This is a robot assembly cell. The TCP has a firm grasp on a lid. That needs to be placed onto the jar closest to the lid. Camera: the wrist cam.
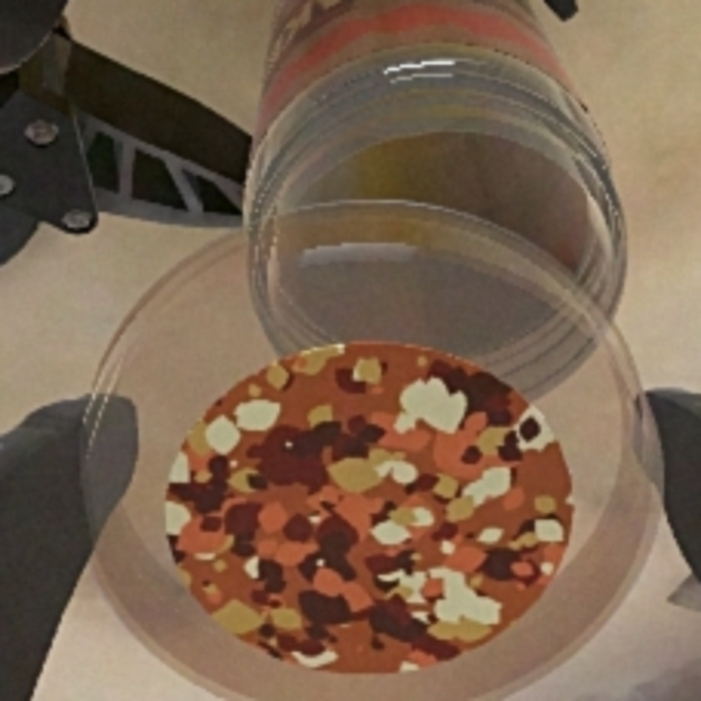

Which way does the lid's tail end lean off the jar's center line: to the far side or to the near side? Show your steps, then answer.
If it were straight, the lid would be seen about 44° from end-on
It's seen about 36° from end-on
Its tail end leans 44 - 36 = 8° to the near side, so its leading end points to the far side
Answer: near side

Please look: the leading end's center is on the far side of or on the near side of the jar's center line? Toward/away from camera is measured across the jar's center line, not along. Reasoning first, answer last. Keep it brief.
Leading end at [368, 453], jar at [441, 289]
Gap along the axis ≈ 38.1 mm
Pushed straight on, it lands at [360, 276]
Its miss has a component of 22.0 px to the near side
Scale that way ≈ 5.39 px/mm
Offset = 22.0 / 5.39 = 4.1 mm
Answer: near side

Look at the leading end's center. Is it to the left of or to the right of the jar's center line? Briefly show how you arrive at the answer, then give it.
Leading end at [368, 453], jar at [441, 289]
Gap along the axis ≈ 38.1 mm
Pushed straight on, it lands at [360, 276]
Its miss has a component of 78.7 px left
Scale that way ≈ 6.51 px/mm
Offset = 78.7 / 6.51 = 12.1 mm
Answer: left

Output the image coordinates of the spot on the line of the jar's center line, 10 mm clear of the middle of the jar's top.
[447, 328]

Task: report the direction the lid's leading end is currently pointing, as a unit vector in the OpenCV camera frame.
[-0.03, -0.38, 0.92]

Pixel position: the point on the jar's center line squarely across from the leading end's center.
[470, 468]

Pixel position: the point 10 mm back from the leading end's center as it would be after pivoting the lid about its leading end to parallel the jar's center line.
[370, 517]
